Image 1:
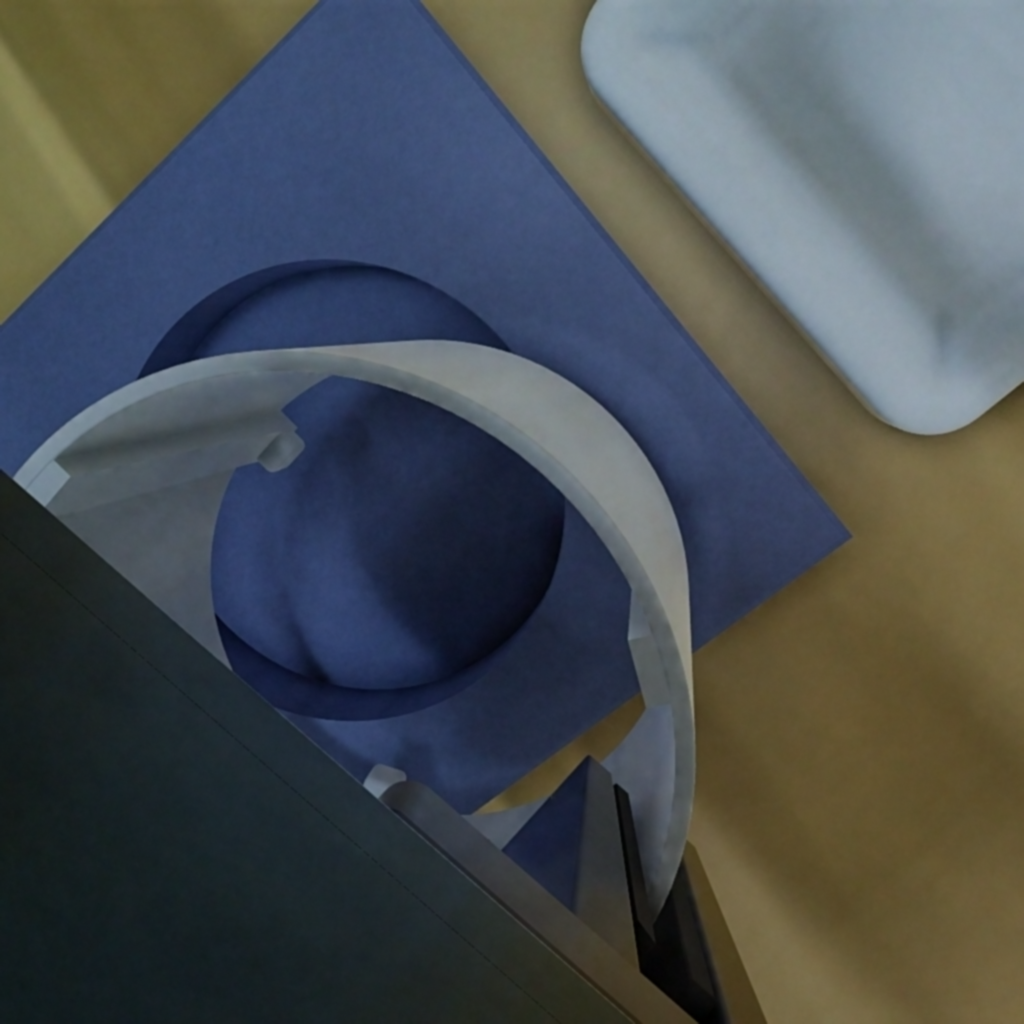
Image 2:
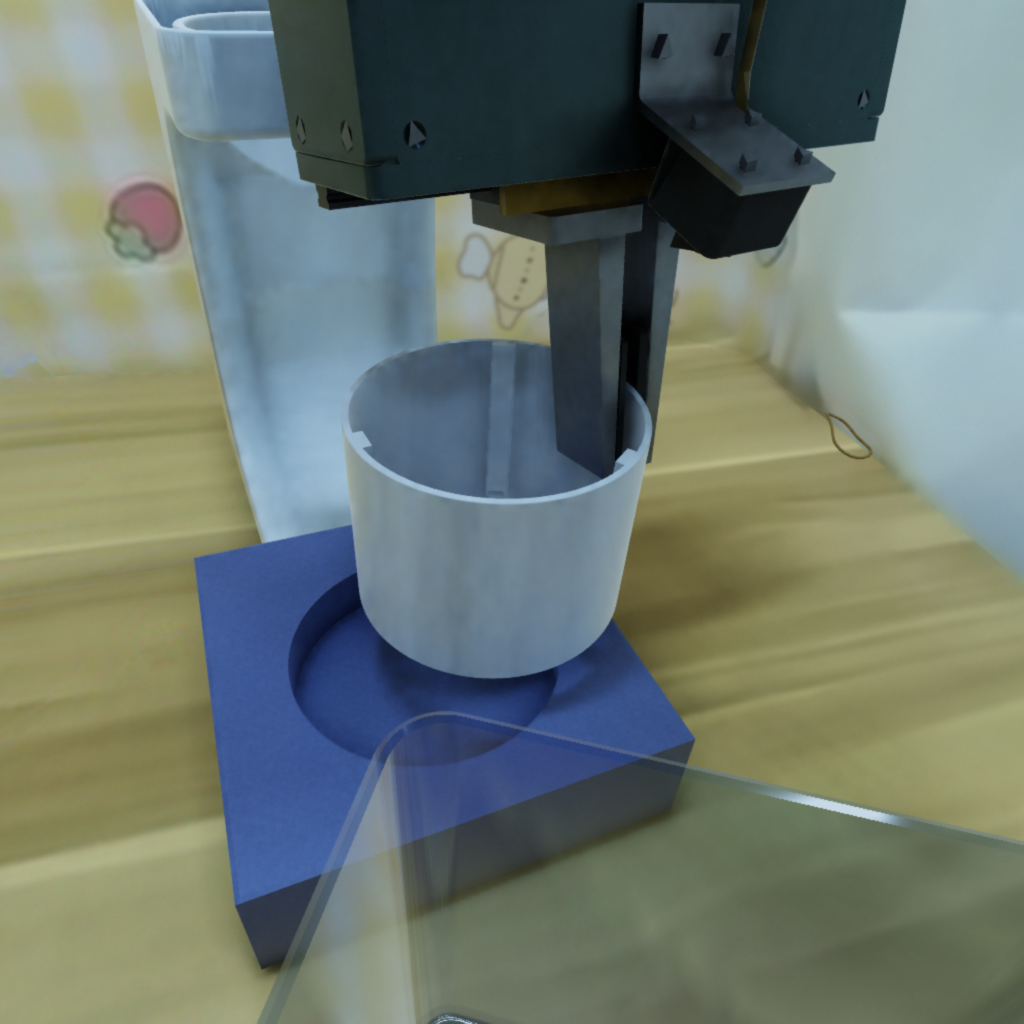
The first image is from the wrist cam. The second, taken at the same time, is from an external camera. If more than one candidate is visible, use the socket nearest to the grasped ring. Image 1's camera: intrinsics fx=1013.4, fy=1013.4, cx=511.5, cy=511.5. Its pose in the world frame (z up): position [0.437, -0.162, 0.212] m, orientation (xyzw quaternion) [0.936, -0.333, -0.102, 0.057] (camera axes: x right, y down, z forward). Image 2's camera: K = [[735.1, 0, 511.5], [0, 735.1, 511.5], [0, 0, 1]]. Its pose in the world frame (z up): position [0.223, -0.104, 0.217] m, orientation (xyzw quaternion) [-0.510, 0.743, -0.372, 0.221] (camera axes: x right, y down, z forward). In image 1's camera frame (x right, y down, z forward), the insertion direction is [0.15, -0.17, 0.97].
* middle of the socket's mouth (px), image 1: (332, 499)
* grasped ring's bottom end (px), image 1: (434, 593)
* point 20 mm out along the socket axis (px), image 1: (292, 519)
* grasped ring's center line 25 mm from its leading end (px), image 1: (393, 639)
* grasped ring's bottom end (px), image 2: (489, 574)
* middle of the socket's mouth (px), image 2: (426, 646)
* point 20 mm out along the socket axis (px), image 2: (425, 601)
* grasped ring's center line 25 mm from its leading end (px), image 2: (492, 514)
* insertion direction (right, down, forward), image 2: [-0.05, 0.78, 0.62]
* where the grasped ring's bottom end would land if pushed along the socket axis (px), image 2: (488, 607)
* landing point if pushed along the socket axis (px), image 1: (454, 572)

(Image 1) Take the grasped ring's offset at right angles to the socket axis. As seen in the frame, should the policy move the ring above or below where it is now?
Above

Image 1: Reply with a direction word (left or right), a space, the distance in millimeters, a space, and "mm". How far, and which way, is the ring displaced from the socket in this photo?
right 22.4 mm

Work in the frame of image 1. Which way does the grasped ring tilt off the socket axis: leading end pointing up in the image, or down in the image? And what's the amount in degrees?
0°

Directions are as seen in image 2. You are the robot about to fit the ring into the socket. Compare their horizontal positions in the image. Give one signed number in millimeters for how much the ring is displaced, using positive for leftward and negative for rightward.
-19.7 mm

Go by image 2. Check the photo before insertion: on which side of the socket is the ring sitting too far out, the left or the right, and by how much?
The right, 19.7 mm
